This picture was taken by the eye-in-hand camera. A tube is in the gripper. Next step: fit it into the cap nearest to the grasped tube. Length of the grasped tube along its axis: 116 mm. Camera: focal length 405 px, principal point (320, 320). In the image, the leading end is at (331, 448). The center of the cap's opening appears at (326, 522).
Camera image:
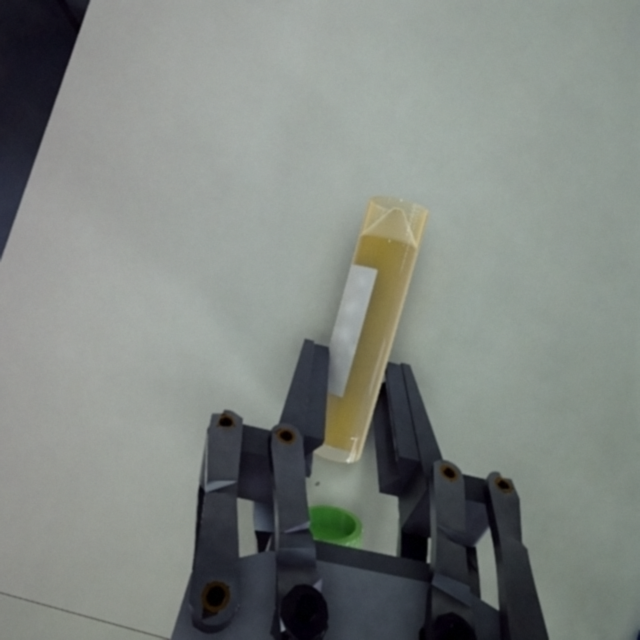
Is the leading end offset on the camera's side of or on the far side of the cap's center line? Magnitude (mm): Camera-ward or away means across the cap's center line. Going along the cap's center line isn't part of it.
2 mm to the far side
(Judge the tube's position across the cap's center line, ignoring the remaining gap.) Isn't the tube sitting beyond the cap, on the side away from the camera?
Yes
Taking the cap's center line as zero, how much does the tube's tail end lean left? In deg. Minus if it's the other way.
-11.4
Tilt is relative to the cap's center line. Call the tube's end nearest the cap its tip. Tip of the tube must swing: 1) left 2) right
2
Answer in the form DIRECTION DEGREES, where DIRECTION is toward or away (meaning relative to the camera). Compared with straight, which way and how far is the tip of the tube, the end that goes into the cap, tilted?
away 3.3
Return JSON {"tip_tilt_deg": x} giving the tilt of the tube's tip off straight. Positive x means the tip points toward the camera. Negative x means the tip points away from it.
{"tip_tilt_deg": -3.3}
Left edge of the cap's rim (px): (296, 520)
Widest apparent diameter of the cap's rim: 60 px
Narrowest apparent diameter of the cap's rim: 31 px
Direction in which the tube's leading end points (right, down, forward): [-0.25, 0.96, 0.10]
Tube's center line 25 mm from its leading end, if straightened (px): (335, 395)
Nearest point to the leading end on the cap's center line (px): (330, 449)
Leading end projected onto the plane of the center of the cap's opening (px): (327, 520)
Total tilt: 11.9°
